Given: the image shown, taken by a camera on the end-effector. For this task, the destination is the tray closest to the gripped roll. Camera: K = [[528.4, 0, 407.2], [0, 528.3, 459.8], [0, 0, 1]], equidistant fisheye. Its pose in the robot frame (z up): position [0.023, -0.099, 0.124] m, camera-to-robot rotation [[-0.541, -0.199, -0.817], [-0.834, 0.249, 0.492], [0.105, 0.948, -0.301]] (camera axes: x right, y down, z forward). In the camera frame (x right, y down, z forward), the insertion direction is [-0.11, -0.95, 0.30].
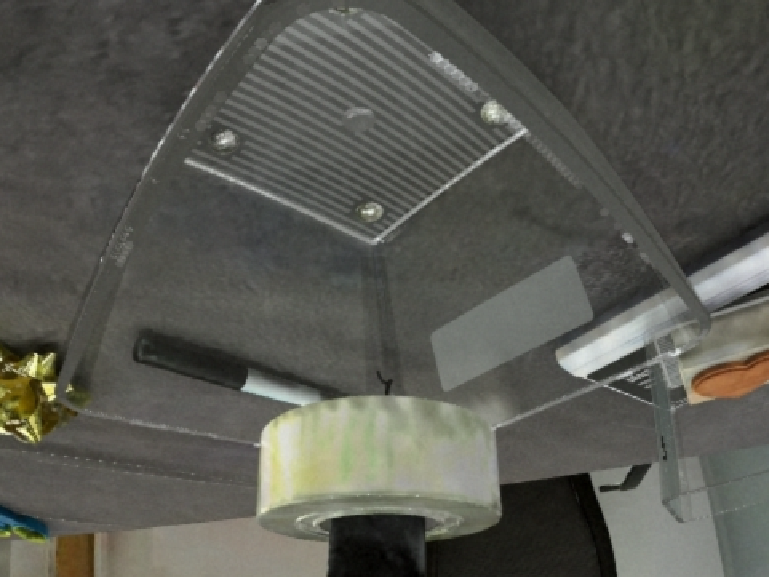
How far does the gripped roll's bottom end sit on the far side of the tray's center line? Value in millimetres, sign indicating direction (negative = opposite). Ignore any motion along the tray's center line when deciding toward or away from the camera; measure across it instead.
30
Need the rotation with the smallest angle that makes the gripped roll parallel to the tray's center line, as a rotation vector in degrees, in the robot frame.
[4, -3, 0]
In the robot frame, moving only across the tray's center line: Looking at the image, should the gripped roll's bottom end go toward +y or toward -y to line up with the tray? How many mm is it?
18 mm -y
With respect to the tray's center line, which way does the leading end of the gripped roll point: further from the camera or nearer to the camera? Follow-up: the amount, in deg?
0 degrees
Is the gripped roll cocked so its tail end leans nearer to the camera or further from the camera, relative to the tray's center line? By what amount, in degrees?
0 degrees
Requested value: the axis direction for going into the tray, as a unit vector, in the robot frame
[0.00, 0.00, -1.00]
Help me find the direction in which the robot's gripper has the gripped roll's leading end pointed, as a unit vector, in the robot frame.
[-0.05, -0.06, -1.00]
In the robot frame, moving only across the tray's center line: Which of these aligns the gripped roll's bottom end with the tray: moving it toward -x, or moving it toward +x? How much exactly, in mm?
24 mm +x
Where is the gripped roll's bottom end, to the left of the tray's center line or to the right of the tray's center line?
Left
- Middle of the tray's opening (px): (379, 357)
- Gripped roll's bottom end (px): (378, 443)
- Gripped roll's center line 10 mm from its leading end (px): (378, 485)
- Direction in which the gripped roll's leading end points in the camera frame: [-0.03, -0.95, 0.31]
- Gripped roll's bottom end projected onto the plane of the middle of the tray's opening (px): (376, 420)
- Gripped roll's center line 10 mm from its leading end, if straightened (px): (382, 485)
